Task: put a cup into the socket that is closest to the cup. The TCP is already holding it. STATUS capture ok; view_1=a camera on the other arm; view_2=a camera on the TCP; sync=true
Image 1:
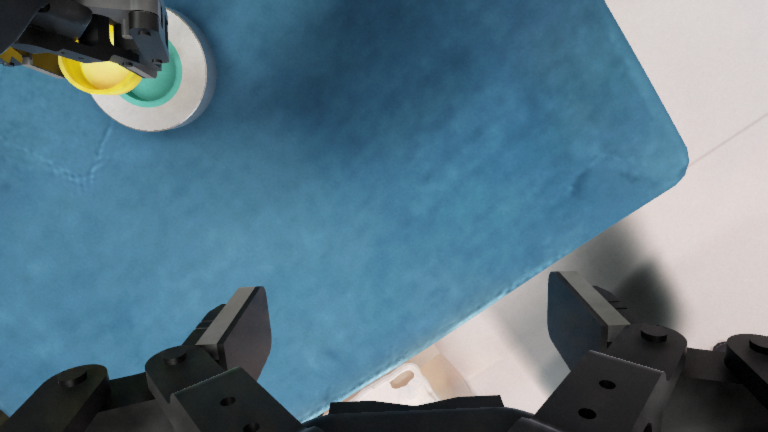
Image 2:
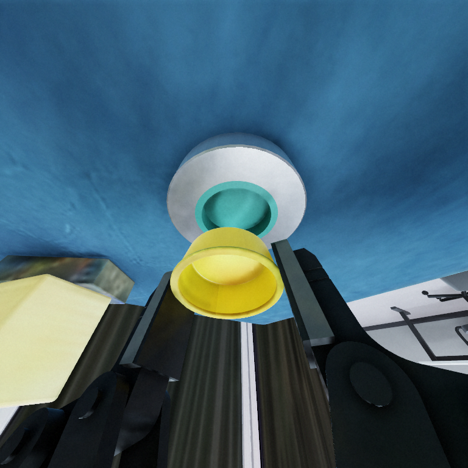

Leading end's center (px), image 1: (112, 63)
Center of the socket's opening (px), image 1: (143, 67)
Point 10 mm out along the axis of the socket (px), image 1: (136, 67)
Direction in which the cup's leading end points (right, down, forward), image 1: [-0.07, -0.04, 1.00]
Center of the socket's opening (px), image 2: (236, 219)
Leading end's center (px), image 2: (228, 259)
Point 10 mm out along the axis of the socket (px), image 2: (236, 229)
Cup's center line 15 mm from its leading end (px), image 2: (227, 283)
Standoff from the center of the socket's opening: 32 mm
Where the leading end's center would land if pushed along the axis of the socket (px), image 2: (230, 218)
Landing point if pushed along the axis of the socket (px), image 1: (137, 65)
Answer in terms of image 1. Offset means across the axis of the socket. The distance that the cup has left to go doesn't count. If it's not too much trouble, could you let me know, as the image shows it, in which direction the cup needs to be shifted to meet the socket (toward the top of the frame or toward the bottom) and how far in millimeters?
Toward the bottom of the frame, 1 mm
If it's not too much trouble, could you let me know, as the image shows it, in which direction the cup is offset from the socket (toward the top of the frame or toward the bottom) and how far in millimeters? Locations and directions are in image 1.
Toward the top of the frame, 1 mm
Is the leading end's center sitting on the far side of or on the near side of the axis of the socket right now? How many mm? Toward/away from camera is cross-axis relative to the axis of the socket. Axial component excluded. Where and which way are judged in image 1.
Far side, 4 mm
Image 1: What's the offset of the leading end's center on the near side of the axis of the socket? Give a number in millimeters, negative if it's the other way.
-4
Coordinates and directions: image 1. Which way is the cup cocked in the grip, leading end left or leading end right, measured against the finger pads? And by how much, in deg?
Unclear from this view: somewhere between 10 deg left and 36 deg right. A closer look or another angle would help.
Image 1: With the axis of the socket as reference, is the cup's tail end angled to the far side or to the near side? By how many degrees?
Near side, 4 deg
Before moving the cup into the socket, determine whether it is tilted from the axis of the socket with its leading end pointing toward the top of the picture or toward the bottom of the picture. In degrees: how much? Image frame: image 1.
Down, 12 deg
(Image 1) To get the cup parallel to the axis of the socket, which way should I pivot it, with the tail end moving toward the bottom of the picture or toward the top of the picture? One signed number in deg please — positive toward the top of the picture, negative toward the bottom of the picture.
-12
